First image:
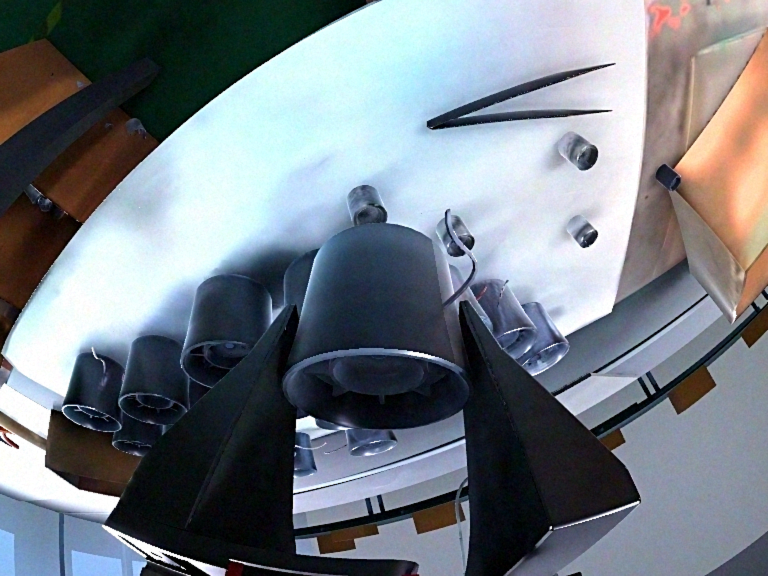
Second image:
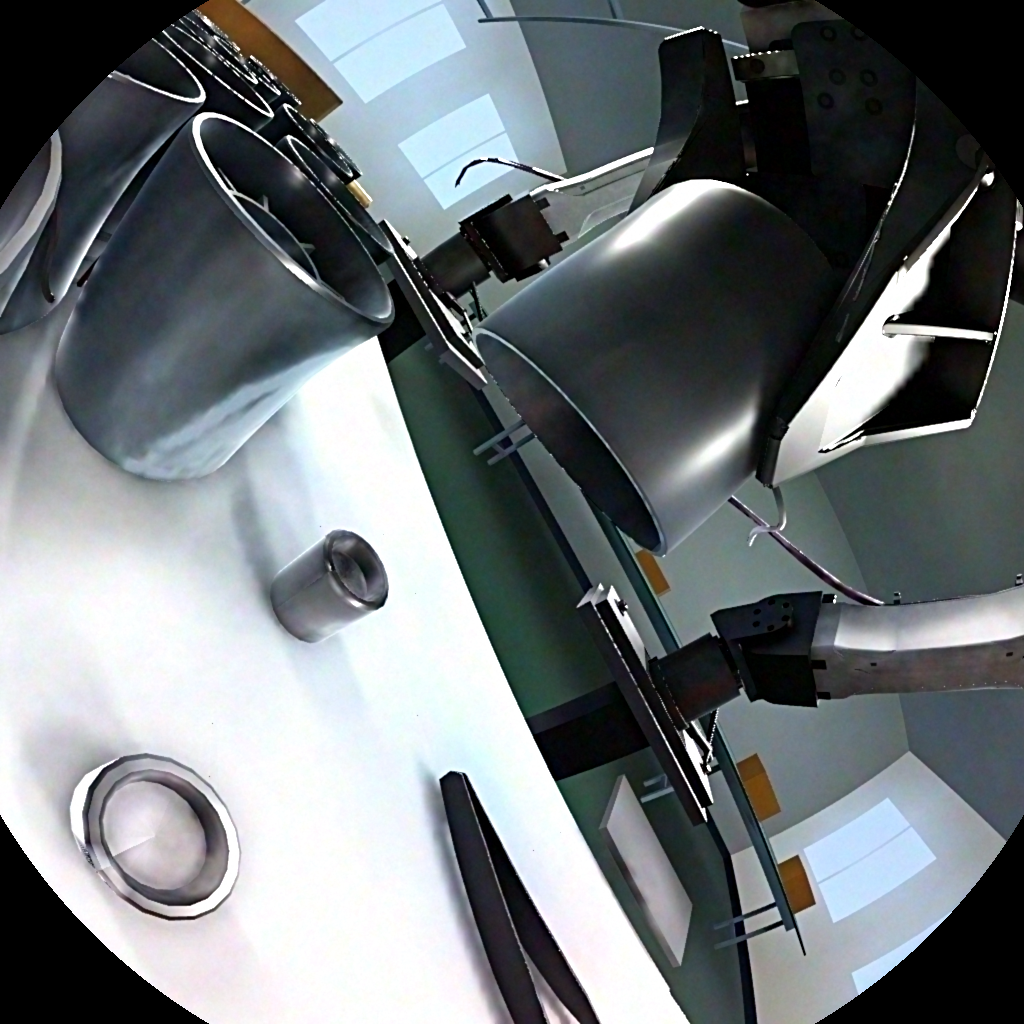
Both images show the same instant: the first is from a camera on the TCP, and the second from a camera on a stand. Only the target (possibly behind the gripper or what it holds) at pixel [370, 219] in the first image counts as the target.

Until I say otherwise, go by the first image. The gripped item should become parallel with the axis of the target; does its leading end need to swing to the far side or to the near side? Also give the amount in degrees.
near side, 3°

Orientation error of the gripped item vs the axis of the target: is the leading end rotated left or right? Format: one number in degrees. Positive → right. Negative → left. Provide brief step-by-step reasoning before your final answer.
Leading end at (380, 277)
50 mm back along its center line: (377, 400)
If it were straight, that would be at (418, 396)
The difference has a component of 39.5 px left
At about 3.39 px/mm, that's 39.5 / 3.39 = 11.7 mm
Its rear end leans asin(11.7 / 50) = 14° that way, so its leading end points right
So: 14

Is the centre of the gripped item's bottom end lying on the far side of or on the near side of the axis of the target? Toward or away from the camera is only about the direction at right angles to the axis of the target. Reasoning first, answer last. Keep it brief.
The first image: leading end at (380, 277), target at (370, 219)
The second image: leading end at (564, 445), target at (359, 567)
Let g be the gap along the axis, d the offset away from the first image's camera, and s the offset to the right in the first image
s ≈ -3.6 mm
In the first image it looks 22.1 mm out along the axis: 0.61 g + 0.79 d + 0.01 s = 22.1
In the second image it looks 40.5 mm out along the axis: 0.82 g - 0.44 d - 0.37 s = 40.5
Solving: g = 44.4 mm, d = -6.3 mm
So: near side
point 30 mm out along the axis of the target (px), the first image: (384, 260)
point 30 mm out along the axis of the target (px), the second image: (485, 486)
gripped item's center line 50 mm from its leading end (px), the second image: (737, 303)
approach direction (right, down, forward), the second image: [-0.84, 0.50, 0.23]
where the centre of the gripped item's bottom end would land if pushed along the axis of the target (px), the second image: (378, 561)
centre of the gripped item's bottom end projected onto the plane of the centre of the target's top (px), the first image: (360, 212)
